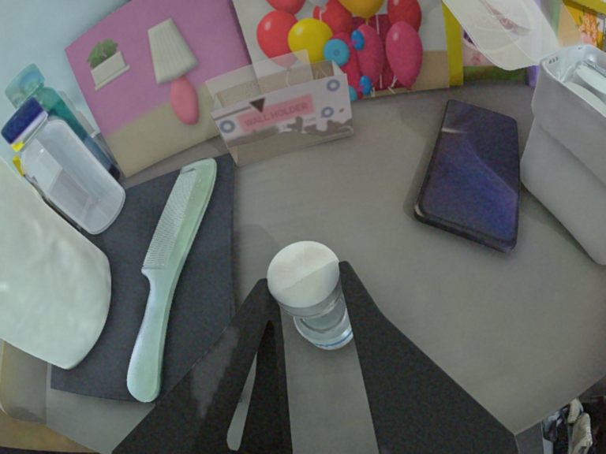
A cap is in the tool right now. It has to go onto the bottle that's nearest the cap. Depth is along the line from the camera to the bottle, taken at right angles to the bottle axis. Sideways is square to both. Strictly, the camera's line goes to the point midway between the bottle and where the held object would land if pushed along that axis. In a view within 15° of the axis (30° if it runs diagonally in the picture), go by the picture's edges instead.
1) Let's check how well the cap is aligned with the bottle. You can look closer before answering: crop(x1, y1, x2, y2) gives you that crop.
crop(250, 260, 370, 380)
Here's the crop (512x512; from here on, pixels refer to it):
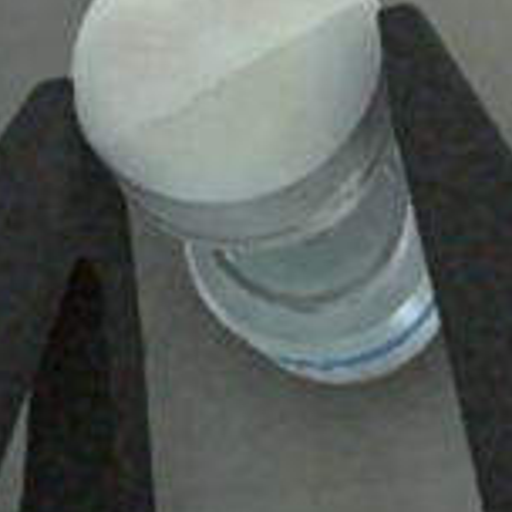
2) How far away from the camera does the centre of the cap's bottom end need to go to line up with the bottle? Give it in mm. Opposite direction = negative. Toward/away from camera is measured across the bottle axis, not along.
-6.2
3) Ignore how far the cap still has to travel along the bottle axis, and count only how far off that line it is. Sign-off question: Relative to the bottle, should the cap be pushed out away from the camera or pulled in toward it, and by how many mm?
In toward the camera, 6.2 mm
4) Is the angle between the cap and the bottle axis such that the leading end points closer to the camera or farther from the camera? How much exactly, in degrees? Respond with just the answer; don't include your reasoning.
Closer, 4 degrees
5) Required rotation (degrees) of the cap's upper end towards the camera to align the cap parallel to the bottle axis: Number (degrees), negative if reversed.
4
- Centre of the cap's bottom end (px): (251, 108)
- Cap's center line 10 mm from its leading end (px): (227, 61)
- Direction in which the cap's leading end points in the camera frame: [0.22, 0.58, 0.79]
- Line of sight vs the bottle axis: 17 degrees
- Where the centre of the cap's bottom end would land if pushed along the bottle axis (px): (277, 154)
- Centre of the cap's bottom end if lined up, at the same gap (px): (280, 164)
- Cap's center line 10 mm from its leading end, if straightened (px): (228, 68)
